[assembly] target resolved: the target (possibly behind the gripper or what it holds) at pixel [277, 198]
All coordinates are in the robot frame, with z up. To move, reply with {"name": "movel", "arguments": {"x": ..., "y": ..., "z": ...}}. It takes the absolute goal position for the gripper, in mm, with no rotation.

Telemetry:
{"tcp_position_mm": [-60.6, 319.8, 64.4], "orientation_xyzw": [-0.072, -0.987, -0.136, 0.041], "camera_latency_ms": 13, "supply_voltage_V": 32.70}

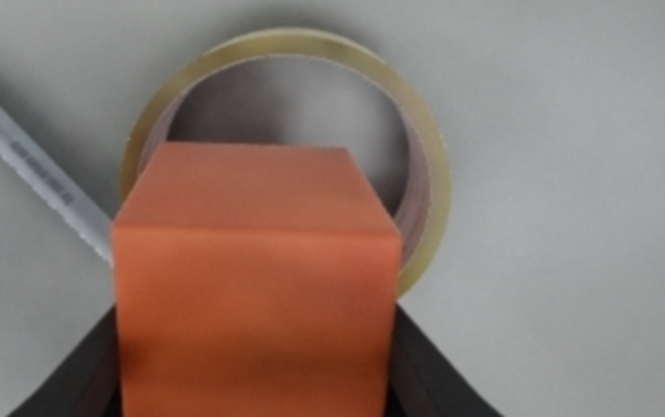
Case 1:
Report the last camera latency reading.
13 ms

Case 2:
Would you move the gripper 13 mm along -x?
{"name": "movel", "arguments": {"x": -73.6, "y": 319.8, "z": 64.4}}
